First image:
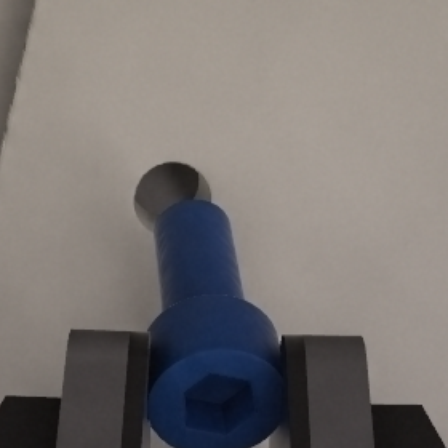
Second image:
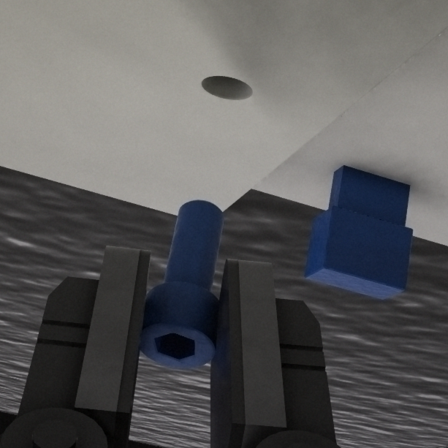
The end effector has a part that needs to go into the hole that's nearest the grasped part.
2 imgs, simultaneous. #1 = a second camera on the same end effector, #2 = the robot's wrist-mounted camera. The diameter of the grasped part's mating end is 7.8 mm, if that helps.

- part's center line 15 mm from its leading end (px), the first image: (205, 320)
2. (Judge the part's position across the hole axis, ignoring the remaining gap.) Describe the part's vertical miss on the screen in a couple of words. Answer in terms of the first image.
Too far up
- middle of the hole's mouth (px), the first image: (172, 200)
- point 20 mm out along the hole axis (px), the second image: (205, 195)
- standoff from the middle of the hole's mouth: 22.8 mm
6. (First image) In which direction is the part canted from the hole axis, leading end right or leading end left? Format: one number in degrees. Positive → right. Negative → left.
1
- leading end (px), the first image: (192, 229)
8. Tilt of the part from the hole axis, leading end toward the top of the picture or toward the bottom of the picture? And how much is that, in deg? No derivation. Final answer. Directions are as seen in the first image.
21° up
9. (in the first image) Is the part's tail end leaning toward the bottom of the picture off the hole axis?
yes
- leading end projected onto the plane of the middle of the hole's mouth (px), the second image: (226, 93)
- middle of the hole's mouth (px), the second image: (226, 89)
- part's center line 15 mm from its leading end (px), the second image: (187, 284)
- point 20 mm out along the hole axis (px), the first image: (189, 239)
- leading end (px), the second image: (201, 213)
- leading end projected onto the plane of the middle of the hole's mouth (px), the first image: (172, 186)
